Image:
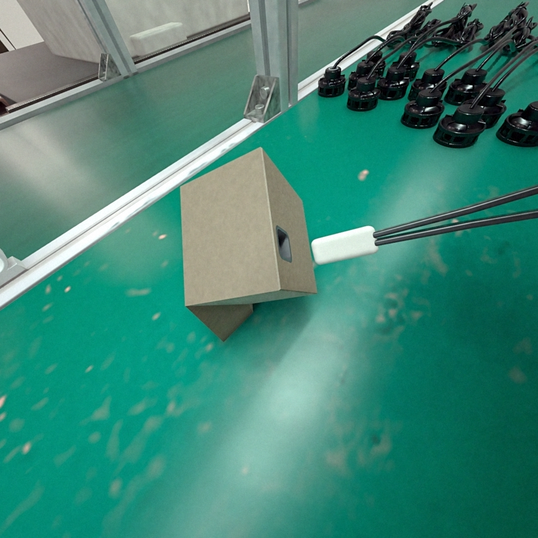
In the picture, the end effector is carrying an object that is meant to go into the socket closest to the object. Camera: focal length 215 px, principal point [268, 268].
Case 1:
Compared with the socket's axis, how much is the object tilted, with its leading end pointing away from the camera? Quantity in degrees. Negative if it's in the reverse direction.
-0.7
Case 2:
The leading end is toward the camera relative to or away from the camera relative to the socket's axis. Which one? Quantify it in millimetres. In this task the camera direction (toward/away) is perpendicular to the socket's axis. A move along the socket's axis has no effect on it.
4 mm toward
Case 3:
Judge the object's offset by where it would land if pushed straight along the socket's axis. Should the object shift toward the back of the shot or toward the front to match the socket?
Toward the back
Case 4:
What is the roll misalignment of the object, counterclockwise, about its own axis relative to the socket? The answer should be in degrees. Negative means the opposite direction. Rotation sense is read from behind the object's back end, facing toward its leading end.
18.2
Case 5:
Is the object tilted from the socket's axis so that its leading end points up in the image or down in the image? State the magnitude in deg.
0.2° up
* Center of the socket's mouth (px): [284, 244]
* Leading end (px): [314, 252]
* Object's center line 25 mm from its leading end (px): [398, 233]
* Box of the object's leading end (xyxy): [309, 239, 319, 266]
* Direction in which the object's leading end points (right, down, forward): [-0.89, 0.19, 0.41]
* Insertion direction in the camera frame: [-0.89, 0.19, 0.42]
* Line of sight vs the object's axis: 78.6°
